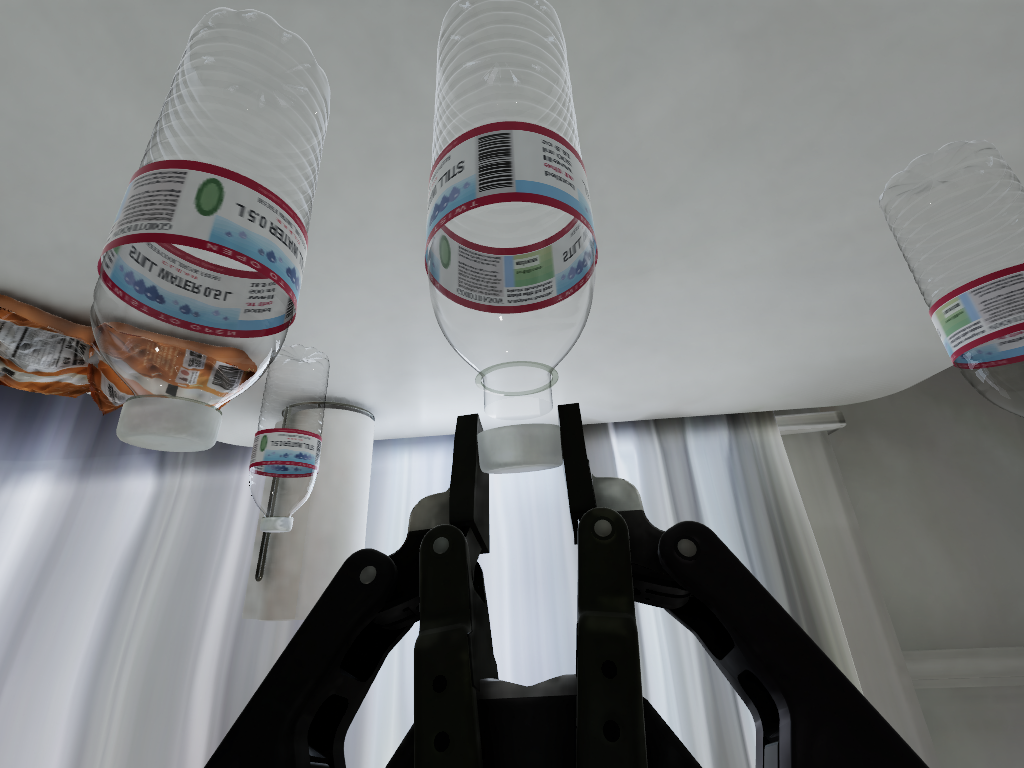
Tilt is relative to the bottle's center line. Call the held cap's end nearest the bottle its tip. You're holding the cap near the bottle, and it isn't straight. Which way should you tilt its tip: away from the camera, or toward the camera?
away

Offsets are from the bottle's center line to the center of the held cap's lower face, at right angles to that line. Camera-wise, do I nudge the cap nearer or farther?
nearer

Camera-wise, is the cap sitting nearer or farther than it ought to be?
farther

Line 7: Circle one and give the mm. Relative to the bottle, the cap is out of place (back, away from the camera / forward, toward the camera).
Back, away from the camera, 2.2 mm

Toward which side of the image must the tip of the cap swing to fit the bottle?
Right
